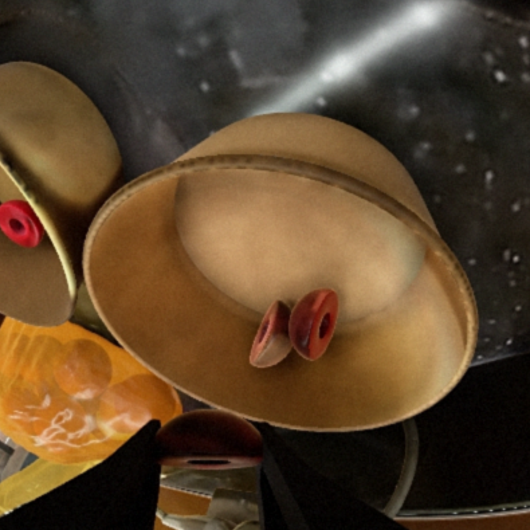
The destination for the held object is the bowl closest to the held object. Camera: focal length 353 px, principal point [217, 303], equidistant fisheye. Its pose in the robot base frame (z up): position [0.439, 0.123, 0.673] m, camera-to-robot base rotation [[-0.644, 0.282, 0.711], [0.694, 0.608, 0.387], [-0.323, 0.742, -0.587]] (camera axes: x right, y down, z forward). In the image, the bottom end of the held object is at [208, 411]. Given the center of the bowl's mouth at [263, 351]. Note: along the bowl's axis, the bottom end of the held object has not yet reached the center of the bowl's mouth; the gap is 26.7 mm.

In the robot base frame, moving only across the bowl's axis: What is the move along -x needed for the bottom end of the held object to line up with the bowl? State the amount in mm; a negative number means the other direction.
8
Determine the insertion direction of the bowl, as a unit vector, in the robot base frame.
[0.00, 0.00, -1.00]
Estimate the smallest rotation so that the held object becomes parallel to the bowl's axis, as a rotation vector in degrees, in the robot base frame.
[18, 9, 0]
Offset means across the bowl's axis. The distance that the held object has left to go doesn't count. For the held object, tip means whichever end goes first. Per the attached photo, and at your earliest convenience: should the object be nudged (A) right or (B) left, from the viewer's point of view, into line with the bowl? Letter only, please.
A
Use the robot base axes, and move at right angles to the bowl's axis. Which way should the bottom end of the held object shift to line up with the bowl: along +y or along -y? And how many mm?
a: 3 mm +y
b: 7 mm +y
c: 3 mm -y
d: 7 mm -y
b
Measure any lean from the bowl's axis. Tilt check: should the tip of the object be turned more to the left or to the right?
right
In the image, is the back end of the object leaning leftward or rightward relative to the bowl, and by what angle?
Rightward, 20°
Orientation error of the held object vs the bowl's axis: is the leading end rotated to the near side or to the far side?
near side
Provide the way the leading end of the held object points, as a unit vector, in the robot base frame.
[0.16, -0.30, -0.94]
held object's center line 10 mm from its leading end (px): [208, 442]
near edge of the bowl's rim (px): [327, 185]
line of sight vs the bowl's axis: 59°
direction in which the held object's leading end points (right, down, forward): [-0.01, -0.84, 0.55]
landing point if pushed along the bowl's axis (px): [234, 343]
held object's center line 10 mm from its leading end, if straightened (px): [197, 440]
